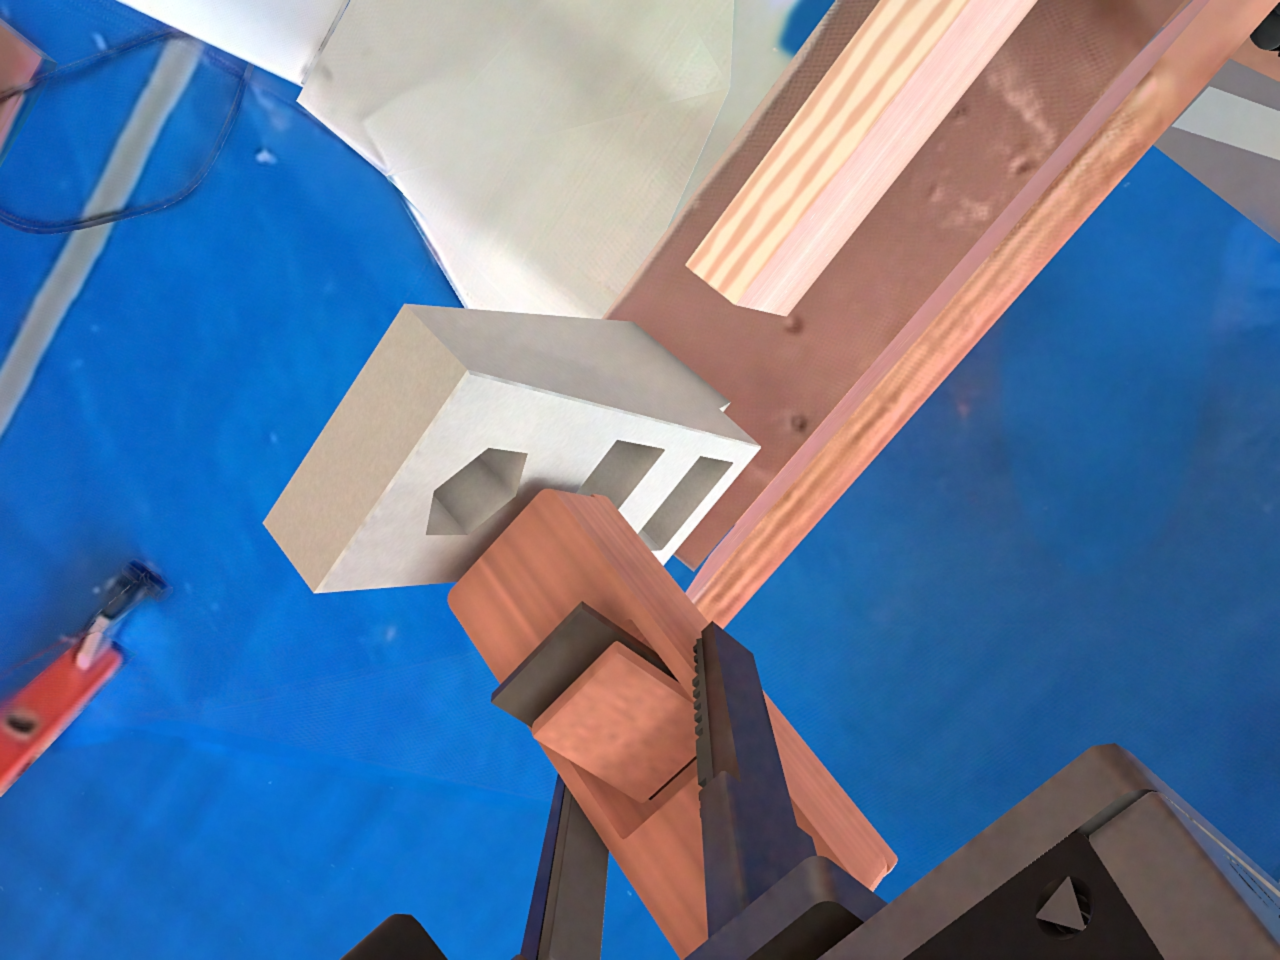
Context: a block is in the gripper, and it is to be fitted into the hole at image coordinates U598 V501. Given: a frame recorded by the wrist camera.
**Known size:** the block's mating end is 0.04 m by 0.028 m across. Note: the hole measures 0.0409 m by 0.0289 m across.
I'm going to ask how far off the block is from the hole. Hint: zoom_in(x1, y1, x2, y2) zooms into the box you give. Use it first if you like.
zoom_in(170, 270, 860, 960)
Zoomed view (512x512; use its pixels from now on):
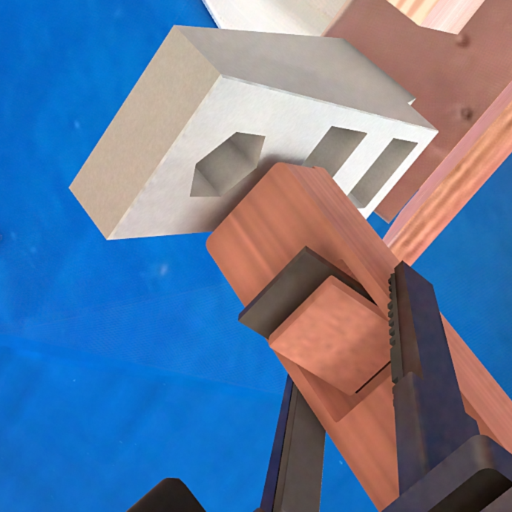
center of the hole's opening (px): [318, 171]
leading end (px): [265, 203]
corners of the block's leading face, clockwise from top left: [280, 158], [324, 166], [253, 242], [202, 243]
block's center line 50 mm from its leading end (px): [352, 322]
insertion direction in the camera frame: [-0.66, -0.65, 0.38]
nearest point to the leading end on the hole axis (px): [325, 178]
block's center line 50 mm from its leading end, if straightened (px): [363, 313]
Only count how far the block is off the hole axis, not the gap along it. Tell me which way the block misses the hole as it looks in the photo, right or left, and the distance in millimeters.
Left, 21.4 millimeters
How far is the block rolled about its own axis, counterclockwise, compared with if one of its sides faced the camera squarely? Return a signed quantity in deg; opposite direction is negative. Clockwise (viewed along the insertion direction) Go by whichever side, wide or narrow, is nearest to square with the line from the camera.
26
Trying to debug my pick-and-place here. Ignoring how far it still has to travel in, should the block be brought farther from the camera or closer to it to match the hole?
Farther
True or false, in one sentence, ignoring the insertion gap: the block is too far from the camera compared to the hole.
False, it is not too far from the camera.
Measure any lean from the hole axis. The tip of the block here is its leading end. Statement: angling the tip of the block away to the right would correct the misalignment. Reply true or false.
false
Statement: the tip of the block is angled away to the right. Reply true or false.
true
